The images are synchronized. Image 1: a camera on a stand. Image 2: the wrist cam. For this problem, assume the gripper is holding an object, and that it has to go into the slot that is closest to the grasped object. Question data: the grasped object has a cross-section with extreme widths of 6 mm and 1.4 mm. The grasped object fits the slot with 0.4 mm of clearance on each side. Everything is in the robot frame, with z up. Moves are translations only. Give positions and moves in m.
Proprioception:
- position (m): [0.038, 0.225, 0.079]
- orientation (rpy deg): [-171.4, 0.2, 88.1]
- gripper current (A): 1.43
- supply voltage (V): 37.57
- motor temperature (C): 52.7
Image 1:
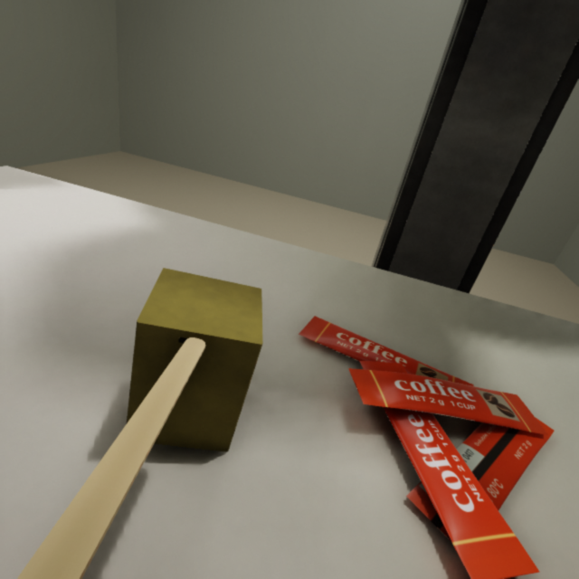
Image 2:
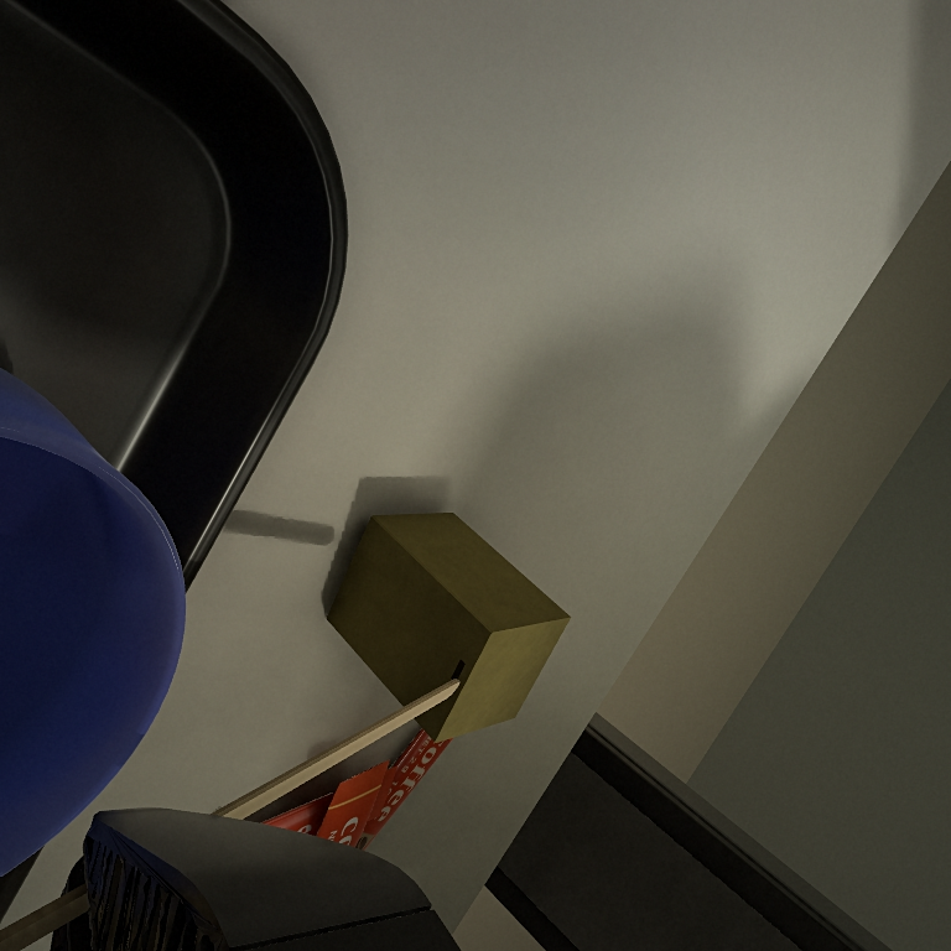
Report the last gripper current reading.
1.43 A
